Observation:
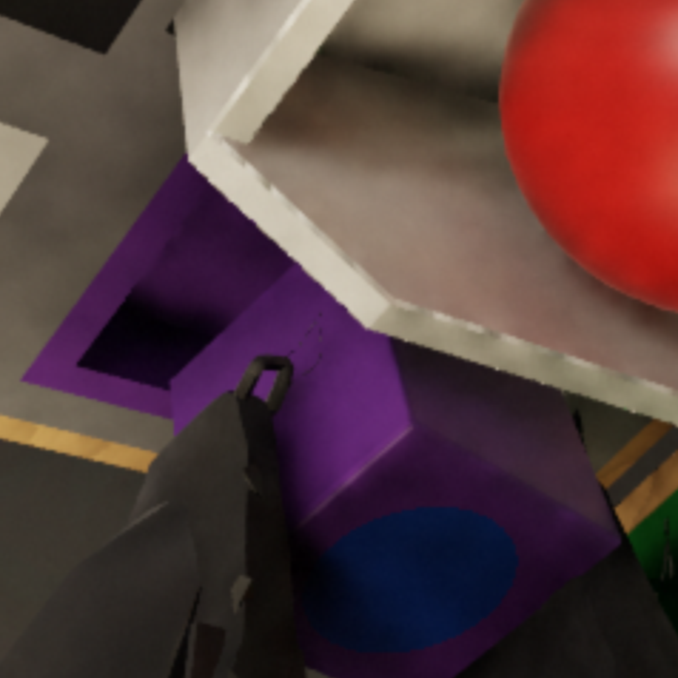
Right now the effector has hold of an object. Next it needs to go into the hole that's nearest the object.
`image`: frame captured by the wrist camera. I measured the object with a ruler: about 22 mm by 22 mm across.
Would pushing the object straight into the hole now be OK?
Not yet. Tilt the object's back end 6° further from the camera, pivoting on its leading end. Roll it 11° anticlockwise, as seen from its back end. Shift the object 6.4 mm to the left and 2.5 mm further from the camera. Then slide it straight in.
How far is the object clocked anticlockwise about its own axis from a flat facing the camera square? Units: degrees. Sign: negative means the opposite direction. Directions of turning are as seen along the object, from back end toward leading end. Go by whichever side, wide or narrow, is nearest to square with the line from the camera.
36
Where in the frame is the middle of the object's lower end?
(355, 352)
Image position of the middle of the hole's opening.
(271, 312)
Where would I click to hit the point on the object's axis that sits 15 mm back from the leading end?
(391, 500)
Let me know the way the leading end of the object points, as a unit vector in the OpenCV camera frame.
[-0.19, -0.50, 0.85]
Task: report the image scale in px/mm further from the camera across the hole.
7.7
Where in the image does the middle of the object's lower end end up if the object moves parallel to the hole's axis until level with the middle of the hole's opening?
(340, 279)
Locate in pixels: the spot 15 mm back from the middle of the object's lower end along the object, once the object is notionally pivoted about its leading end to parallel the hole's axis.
(389, 513)
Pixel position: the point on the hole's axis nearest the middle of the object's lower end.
(282, 387)
